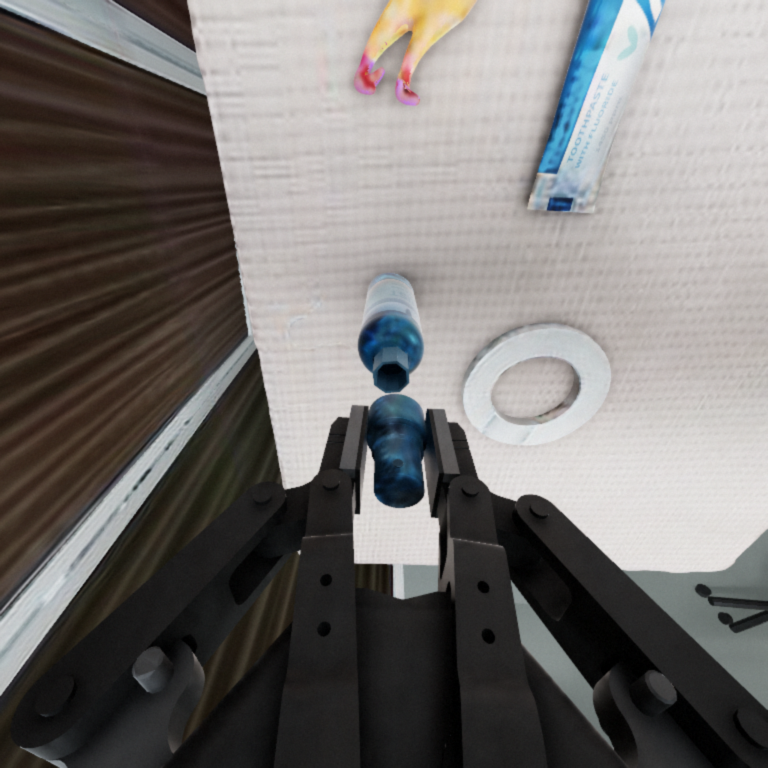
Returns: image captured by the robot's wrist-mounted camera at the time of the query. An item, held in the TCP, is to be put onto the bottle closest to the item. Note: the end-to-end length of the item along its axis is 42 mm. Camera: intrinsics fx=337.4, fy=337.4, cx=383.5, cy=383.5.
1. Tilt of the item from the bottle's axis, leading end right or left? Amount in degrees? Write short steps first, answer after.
Leading end at [396, 415]
30 mm back along its center line: [396, 466]
If it were straight, that would be at [397, 464]
The difference has a component of 0.9 px left
At about 2.75 px/mm, that's 0.9 / 2.75 = 0.3 mm
Its rear end leans asin(0.3 / 30) = 1° that way, so its leading end points right
Answer: 1° right
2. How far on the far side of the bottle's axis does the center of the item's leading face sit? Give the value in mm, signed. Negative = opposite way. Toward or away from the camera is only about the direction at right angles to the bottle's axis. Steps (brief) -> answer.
Leading end at [396, 415], bottle at [391, 377]
Gap along the axis ≈ 23.9 mm
Pushed straight on, it lands at [395, 386]
Its miss has a component of 8.9 px away from the camera
Scale that way ≈ 1.73 px/mm
Offset = 8.9 / 1.73 = 5.1 mm
Answer: 5.1
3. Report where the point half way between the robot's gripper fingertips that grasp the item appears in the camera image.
[396, 434]
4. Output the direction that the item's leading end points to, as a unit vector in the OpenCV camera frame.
[0.03, -0.54, 0.84]
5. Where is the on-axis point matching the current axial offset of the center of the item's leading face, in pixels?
[391, 405]
